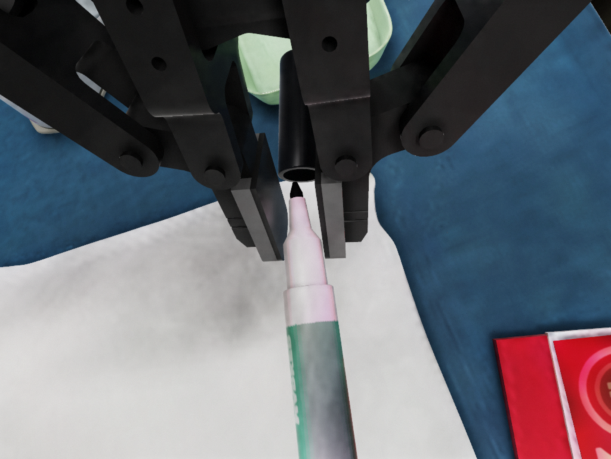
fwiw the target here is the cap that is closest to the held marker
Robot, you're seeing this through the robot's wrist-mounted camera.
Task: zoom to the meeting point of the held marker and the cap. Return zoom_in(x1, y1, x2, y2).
zoom_in(200, 160, 340, 300)
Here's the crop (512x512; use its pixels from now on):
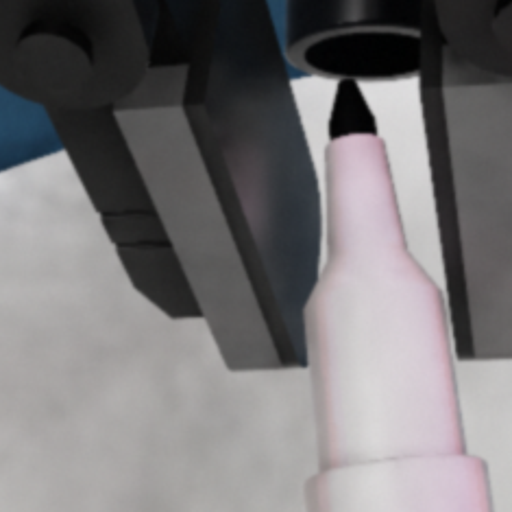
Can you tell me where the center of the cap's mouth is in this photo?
x=371, y=55
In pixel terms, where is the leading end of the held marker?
x=347, y=82
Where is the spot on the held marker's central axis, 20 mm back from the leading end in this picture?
x=373, y=303
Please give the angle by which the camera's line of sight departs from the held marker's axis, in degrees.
64.8
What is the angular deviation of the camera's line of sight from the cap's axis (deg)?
70.6
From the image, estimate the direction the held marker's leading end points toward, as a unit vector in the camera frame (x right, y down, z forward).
[-0.12, -0.94, 0.31]
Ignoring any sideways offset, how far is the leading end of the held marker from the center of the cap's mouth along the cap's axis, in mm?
4.5 mm
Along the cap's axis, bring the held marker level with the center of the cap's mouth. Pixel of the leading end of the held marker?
x=346, y=33
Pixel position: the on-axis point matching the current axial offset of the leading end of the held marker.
x=372, y=102
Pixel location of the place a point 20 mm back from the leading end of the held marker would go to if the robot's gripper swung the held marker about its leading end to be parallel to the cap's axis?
x=350, y=310
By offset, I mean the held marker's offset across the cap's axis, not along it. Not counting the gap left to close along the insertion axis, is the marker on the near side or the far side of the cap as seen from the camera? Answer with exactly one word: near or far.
near
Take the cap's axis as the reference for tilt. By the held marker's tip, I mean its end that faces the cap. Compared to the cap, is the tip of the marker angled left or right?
Left.
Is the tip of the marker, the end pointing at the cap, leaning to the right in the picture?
No
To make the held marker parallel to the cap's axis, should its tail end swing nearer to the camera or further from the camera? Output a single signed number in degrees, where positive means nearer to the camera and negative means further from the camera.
-6.9
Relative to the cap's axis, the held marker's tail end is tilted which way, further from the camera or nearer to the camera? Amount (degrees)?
6.9 degrees nearer
